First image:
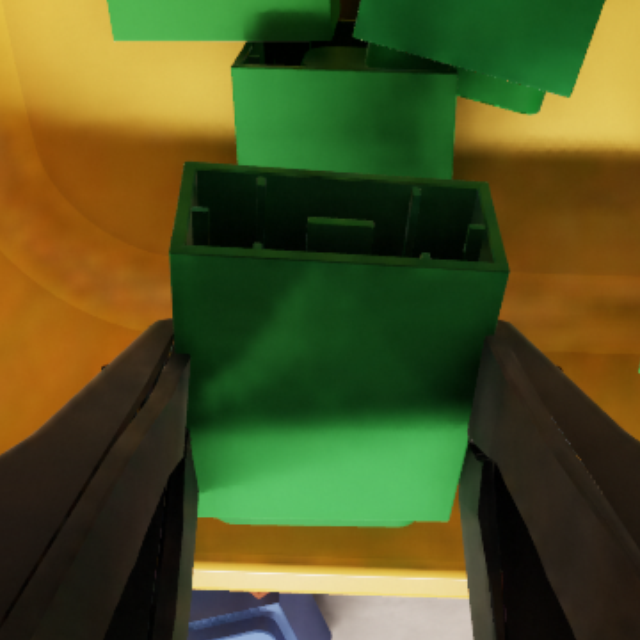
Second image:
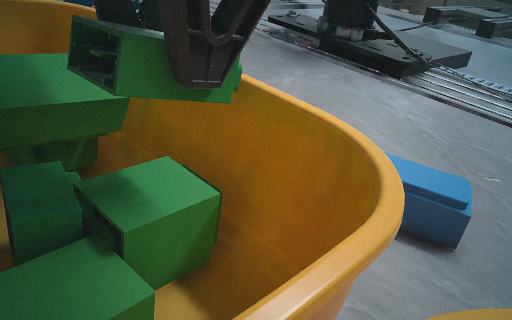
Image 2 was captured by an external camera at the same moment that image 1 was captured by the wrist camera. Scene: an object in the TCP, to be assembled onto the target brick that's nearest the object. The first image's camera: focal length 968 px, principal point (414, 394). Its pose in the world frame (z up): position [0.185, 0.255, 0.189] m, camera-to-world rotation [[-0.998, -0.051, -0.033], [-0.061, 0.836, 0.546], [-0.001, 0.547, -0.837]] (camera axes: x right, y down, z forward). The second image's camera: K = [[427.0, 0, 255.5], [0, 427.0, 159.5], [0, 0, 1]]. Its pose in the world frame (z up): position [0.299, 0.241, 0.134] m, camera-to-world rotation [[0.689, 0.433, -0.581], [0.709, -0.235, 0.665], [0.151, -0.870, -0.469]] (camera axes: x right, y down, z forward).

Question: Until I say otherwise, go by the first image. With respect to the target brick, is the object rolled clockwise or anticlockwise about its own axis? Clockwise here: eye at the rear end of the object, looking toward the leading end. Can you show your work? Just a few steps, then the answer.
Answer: Across its leading end, its midline runs from (190, 306) to (460, 318)
Matched to the target brick, that would run from (191, 315) to (461, 309)
So it's rolled about 5° clockwise
So: Clockwise
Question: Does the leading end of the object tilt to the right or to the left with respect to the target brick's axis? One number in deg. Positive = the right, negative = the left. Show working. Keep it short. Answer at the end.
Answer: Leading end at (327, 312)
10 mm back along its center line: (329, 370)
If it were straight, that would be at (320, 356)
The difference has a component of 10.7 px to the right
At about 9.13 px/mm, that's 10.7 / 9.13 = 1.2 mm
Its rear end leans asin(1.2 / 10) = 7° that way, so its leading end points to the left
So: -7
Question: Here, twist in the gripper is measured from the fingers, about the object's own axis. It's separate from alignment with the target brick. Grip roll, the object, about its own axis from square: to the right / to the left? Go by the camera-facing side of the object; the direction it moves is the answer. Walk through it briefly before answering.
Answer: Across its leading end, its midline runs from (190, 306) to (460, 318)
Square in the fingers, that would run from (190, 310) to (460, 315)
So it's rolled about 2° to the right
So: Right
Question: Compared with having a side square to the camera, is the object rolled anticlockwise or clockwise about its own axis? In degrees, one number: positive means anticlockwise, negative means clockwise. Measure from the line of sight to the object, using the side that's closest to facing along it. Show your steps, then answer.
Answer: Across its leading end, its midline runs from (190, 306) to (460, 318)
Square to the camera, that would run from (190, 315) to (461, 309)
So it's rolled about 5° clockwise
So: -5
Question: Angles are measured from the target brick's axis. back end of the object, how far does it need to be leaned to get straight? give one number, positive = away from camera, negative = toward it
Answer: -10°
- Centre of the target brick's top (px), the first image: (345, 200)
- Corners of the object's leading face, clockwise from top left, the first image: (183, 159), (488, 180), (437, 428), (194, 421)
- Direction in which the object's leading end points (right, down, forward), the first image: [-0.08, -0.70, 0.71]
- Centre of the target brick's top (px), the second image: (148, 188)
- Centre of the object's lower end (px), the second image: (150, 87)
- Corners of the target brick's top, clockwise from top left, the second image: (71, 183), (167, 155), (221, 193), (123, 233)
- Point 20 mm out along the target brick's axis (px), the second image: (150, 136)
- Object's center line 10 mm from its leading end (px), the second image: (155, 54)
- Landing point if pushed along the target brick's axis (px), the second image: (146, 188)
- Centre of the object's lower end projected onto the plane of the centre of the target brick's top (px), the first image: (346, 195)
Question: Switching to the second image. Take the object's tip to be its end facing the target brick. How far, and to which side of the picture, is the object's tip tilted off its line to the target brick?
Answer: 6° to the left
